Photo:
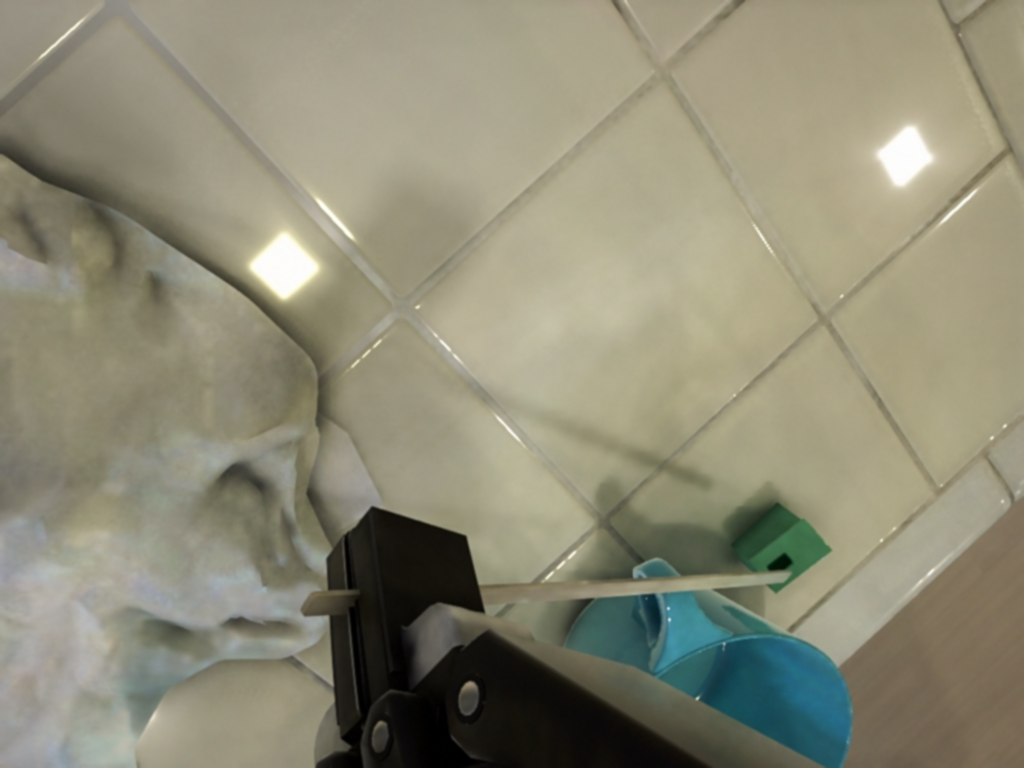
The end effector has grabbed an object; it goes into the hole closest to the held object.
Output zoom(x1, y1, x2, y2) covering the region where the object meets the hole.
zoom(740, 510, 850, 620)
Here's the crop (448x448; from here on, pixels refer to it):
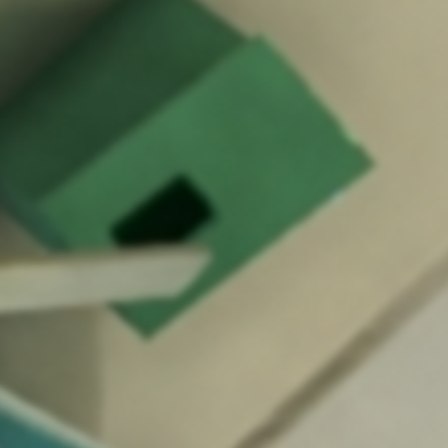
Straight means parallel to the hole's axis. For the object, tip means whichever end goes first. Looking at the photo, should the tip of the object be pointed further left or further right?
It should be pointed further left.
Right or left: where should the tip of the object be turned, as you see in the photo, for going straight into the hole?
left
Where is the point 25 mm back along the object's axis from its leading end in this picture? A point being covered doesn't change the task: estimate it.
[44, 277]
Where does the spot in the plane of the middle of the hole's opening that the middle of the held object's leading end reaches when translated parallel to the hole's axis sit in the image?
[170, 257]
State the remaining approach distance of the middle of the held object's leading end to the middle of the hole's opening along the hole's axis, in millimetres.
Hard to tell from nearly end-on: roughly 15 to 48 mm. A side view would help.
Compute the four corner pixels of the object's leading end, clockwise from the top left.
[205, 241], [217, 252], [178, 297], [166, 285]
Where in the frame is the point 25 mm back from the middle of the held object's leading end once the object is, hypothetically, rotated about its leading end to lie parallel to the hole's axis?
[210, 279]
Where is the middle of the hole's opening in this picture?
[164, 223]
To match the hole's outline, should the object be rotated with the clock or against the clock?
with
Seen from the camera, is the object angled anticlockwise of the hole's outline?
Yes
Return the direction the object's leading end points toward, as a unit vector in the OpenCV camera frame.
[0.67, 0.15, 0.73]
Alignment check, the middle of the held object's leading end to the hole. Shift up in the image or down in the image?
up
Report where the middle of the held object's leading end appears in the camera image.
[191, 269]
